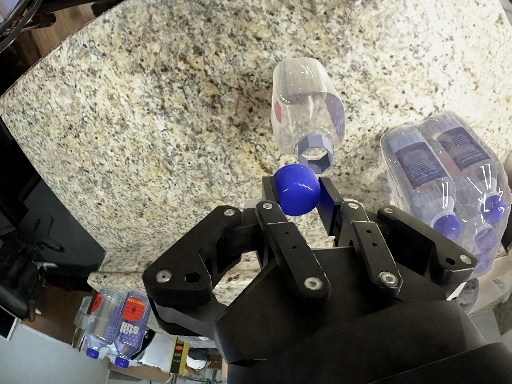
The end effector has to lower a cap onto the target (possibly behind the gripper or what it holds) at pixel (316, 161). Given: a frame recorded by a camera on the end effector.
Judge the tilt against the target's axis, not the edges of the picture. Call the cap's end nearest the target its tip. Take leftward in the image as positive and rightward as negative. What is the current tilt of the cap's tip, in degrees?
7°
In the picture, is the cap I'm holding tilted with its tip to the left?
Yes
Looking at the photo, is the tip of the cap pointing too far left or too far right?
It's pointing too far left.
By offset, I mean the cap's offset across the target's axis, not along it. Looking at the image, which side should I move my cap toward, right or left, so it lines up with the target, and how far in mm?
Right, 17.3 mm
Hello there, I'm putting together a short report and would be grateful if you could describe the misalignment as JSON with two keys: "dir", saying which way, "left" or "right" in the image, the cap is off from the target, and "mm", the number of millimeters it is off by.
{"dir": "left", "mm": 17.3}
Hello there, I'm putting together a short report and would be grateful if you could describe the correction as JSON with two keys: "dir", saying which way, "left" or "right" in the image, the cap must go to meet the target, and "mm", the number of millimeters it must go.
{"dir": "right", "mm": 17.3}
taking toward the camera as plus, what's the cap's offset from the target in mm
-1.5 mm
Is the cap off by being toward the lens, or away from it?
Away from the lens, 1.5 mm.
